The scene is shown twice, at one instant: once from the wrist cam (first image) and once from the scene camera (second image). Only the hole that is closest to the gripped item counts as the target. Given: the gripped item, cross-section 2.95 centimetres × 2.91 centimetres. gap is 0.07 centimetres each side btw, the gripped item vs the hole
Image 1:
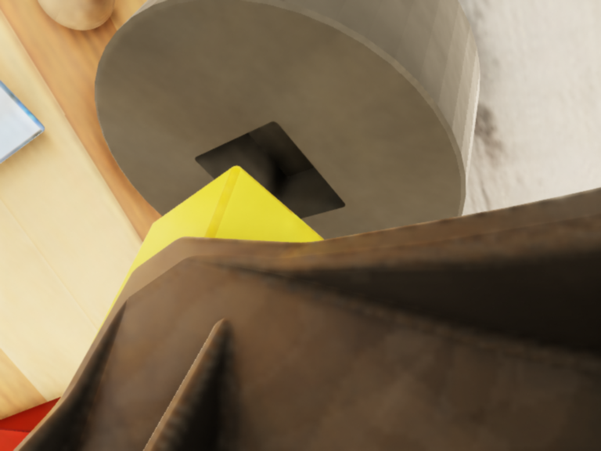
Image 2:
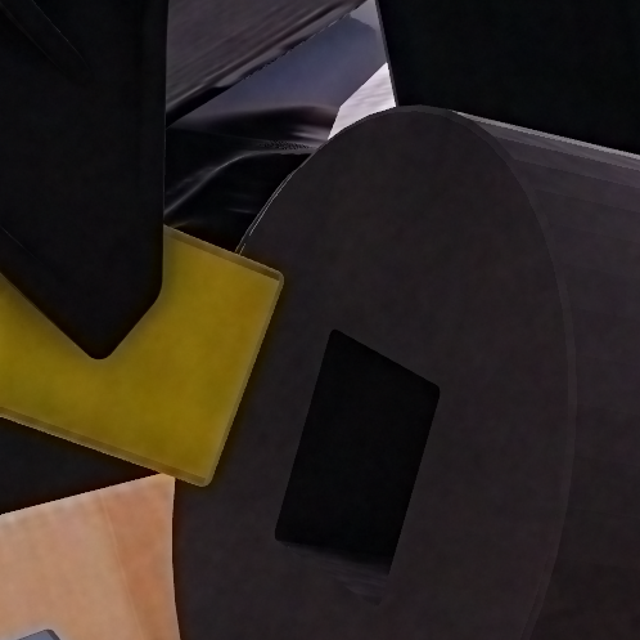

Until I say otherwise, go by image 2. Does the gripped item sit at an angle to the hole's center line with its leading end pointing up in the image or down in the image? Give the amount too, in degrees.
down, 9.0°

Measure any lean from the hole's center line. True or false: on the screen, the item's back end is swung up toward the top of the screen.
True

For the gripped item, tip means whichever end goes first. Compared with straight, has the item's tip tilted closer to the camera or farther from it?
Farther from the camera.

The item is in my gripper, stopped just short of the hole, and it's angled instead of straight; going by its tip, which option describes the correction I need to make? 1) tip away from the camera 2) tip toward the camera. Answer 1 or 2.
2

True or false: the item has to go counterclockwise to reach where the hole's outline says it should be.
False.

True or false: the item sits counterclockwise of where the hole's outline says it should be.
True.

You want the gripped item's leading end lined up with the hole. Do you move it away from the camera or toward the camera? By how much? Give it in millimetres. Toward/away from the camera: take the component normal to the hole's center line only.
toward, 3.7 mm
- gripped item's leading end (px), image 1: (243, 234)
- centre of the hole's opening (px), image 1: (268, 181)
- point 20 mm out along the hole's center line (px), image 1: (241, 240)
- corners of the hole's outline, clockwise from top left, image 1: (193, 158), (274, 120), (347, 206), (264, 228)
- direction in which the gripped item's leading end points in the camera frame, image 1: [0.16, -0.73, 0.67]
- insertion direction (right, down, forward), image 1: [0.30, -0.76, 0.58]
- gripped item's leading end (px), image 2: (195, 363)
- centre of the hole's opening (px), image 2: (354, 465)
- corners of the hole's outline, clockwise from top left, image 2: (331, 326), (442, 387), (378, 609), (272, 538)
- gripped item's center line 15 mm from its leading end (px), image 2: (101, 327)
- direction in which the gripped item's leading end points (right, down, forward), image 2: [0.72, 0.27, 0.63]
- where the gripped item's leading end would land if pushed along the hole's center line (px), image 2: (352, 391)
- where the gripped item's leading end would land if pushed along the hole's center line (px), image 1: (280, 157)
